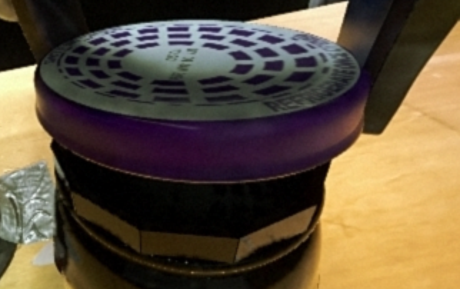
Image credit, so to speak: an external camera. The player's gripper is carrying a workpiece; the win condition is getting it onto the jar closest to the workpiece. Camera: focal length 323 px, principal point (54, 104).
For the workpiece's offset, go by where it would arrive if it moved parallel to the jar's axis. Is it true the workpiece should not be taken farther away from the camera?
Yes

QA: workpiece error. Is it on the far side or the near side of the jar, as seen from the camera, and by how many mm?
Far side, 4.4 mm

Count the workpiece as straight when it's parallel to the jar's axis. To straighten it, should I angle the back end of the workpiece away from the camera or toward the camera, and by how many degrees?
Toward the camera, 8 degrees

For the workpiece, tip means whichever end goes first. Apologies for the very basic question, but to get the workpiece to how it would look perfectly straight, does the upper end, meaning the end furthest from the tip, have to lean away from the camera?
No
